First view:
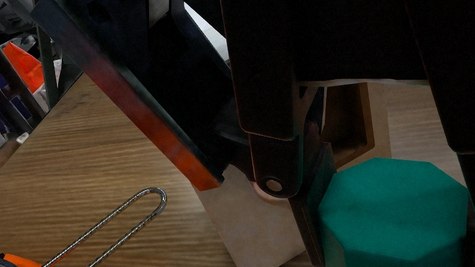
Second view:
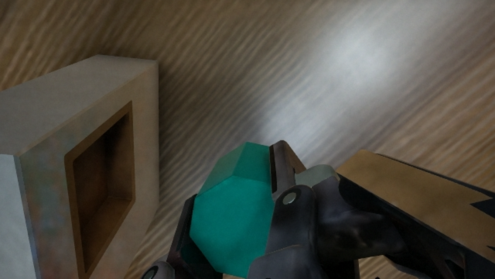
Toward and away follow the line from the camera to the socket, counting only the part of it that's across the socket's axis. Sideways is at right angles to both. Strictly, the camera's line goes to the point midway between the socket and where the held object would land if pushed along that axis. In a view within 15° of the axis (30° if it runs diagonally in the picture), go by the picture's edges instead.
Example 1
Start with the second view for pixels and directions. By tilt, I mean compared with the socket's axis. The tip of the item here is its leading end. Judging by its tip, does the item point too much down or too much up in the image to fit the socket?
up
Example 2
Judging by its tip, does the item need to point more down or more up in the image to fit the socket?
down
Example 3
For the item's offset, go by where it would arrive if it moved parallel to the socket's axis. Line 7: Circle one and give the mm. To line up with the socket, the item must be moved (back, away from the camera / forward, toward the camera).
Forward, toward the camera, 15.3 mm
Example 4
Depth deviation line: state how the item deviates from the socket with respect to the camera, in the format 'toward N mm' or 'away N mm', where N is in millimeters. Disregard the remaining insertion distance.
away 15.3 mm
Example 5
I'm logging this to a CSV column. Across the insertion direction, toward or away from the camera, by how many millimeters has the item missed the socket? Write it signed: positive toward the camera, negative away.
-15.3
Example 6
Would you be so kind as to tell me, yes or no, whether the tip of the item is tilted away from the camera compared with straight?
Yes
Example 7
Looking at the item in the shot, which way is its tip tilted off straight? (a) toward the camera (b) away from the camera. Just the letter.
b
